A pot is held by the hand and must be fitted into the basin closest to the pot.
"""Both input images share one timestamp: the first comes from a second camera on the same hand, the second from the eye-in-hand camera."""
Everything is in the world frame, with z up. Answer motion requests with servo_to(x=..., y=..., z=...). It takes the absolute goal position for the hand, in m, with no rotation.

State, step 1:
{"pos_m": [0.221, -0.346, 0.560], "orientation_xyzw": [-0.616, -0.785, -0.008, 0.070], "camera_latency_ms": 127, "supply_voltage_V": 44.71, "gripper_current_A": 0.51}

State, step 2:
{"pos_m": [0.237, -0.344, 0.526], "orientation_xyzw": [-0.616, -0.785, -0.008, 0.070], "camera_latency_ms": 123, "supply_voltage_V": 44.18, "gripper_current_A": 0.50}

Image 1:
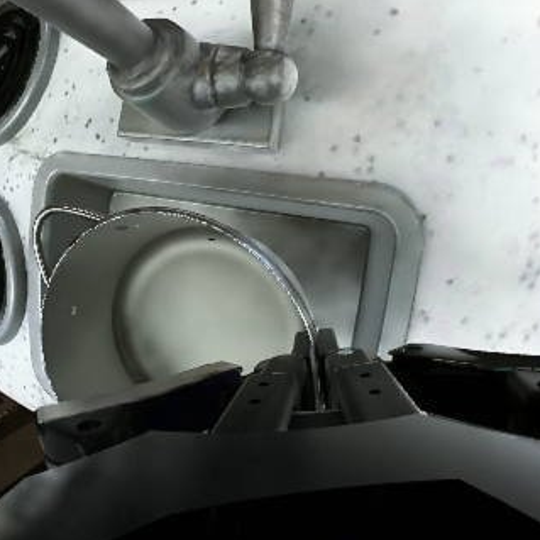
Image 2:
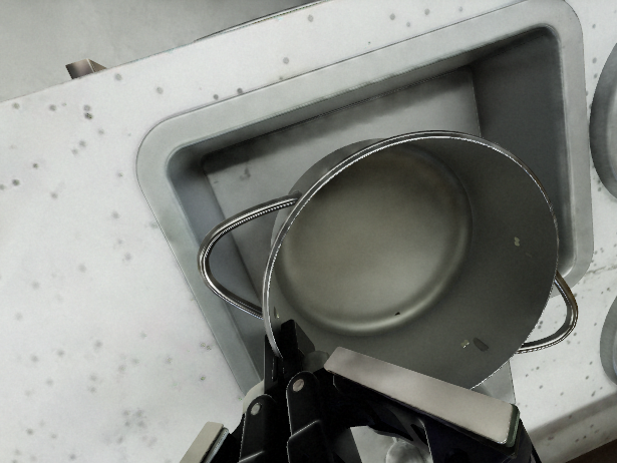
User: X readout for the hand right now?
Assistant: 0.237

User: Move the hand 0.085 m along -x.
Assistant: servo_to(x=0.152, y=-0.344, z=0.526)
